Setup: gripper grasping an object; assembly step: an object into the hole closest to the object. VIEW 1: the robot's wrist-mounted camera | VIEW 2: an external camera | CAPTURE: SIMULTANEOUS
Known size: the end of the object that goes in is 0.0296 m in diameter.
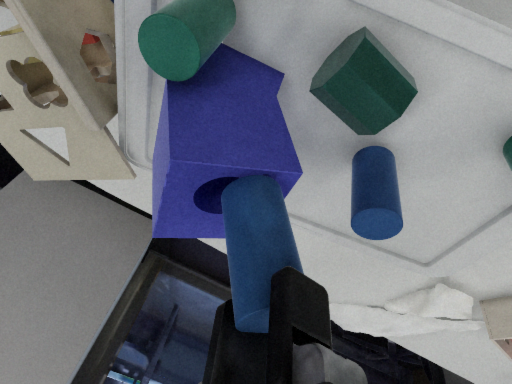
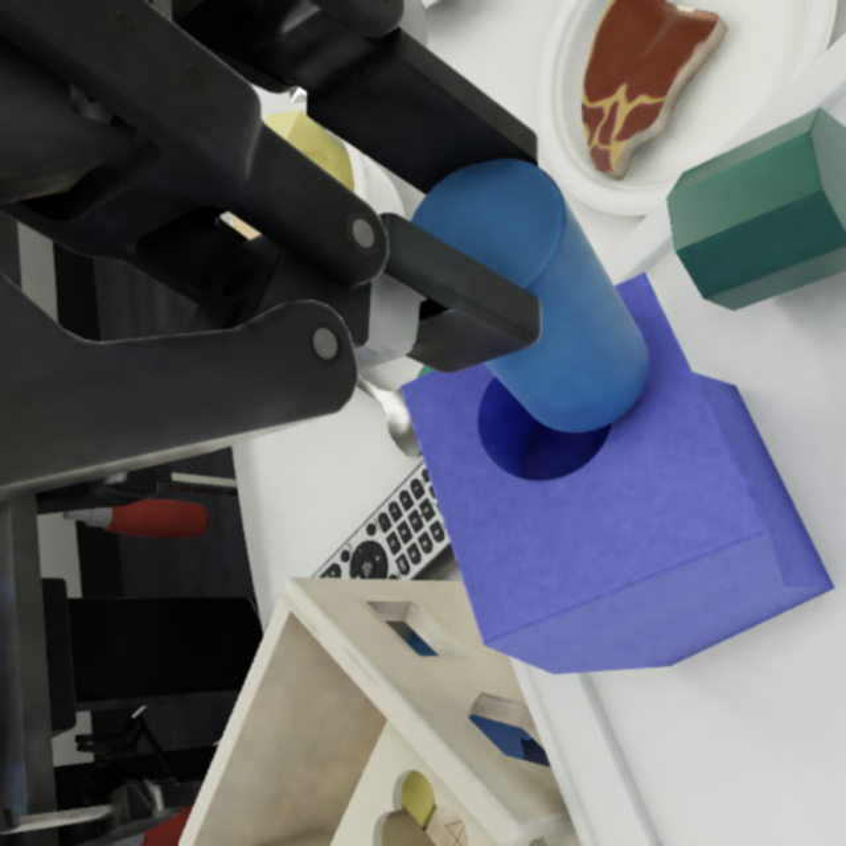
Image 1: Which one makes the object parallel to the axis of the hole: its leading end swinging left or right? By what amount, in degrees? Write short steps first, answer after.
Leading end at (251, 194)
30 mm back along its center line: (261, 249)
If it were straight, that would be at (263, 251)
The difference has a component of 1.3 px left
At about 2.33 px/mm, that's 1.3 / 2.33 = 0.6 mm
Its rear end leans asin(0.6 / 30) = 1° that way, so its leading end points right
Answer: Left, 1°
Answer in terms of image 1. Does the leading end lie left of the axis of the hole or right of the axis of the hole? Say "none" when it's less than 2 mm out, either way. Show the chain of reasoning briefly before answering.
Leading end at (251, 194), hole at (225, 196)
Gap along the axis ≈ 1.6 mm
Pushed straight in, it lands at (250, 192)
Its miss has a component of 25.7 px right
Scale that way ≈ 2.06 px/mm
Offset = 25.7 / 2.06 = 12.5 mm
Answer: Right
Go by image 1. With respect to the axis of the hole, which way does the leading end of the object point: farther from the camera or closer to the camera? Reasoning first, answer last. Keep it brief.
If it were straight, the object would be seen about 56° from end-on
It's seen about 52° from end-on
Its rear end leans 56 - 52 = 4° closer to the camera, so its leading end points farther from the camera
Answer: Farther
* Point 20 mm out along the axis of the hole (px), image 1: (231, 232)
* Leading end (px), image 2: (582, 370)
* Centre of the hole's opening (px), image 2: (544, 413)
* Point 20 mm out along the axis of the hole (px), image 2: (518, 380)
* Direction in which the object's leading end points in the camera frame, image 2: [0.41, 0.35, 0.84]
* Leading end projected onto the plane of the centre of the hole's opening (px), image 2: (584, 373)
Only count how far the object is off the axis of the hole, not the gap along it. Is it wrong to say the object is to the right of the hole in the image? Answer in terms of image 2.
No
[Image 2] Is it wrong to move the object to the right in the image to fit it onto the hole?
Yes
